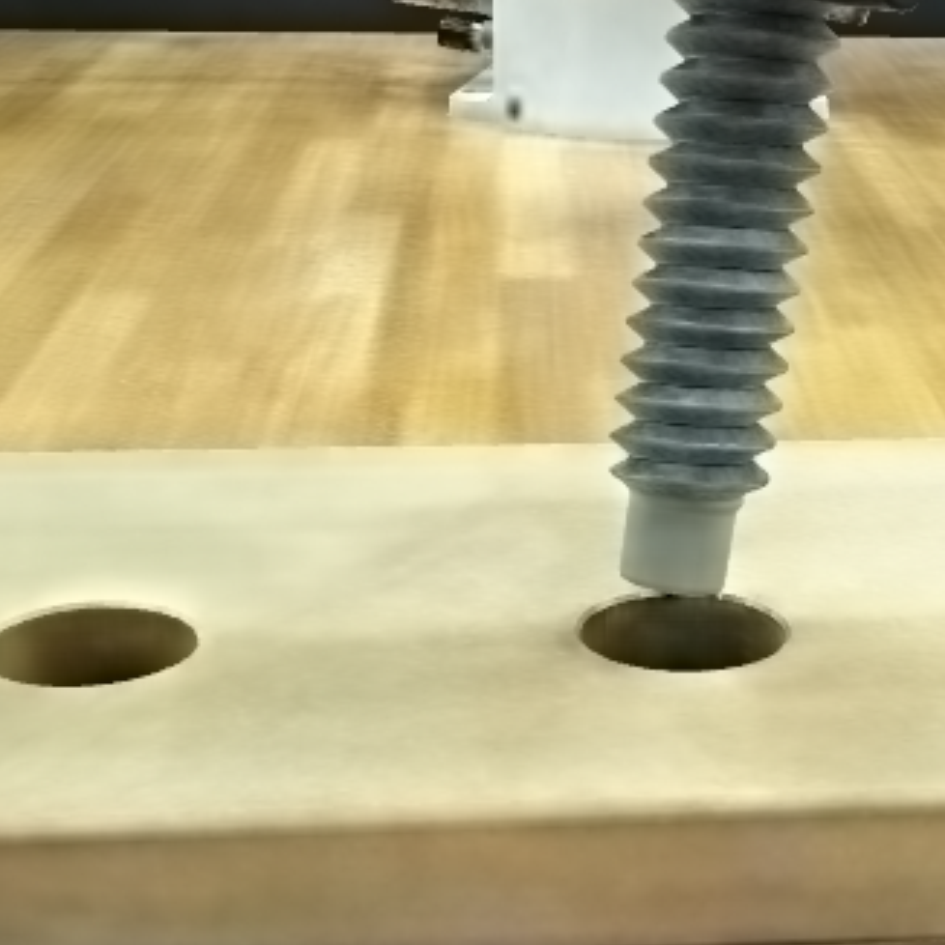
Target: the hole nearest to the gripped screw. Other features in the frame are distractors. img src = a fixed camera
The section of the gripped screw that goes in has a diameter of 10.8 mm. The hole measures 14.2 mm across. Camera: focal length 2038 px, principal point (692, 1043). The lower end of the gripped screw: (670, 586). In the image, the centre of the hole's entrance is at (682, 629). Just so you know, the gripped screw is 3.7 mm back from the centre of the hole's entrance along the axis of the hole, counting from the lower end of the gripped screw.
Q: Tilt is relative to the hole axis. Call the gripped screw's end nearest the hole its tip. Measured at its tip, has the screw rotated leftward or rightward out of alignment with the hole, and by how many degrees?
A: Leftward, 8.2°
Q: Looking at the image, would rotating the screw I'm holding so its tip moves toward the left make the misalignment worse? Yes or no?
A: Yes
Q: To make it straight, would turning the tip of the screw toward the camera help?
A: No
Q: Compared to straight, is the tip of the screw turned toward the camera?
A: Yes
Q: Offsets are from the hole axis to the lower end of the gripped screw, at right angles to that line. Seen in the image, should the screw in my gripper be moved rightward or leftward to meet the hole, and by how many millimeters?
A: Rightward, 0.9 mm
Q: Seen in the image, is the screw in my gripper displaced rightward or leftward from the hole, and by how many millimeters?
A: Leftward, 0.9 mm
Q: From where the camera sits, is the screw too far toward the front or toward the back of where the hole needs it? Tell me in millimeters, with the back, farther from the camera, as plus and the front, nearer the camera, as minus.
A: -1.5 mm
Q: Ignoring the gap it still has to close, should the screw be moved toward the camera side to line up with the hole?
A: No
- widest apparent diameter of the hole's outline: 204 px
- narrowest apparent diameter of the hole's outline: 78 px
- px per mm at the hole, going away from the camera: 5.5
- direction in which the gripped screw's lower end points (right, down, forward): [-0.16, 0.92, 0.37]
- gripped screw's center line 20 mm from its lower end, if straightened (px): (673, 282)
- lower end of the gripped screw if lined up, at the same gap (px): (683, 578)
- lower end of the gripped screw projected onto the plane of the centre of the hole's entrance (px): (670, 637)
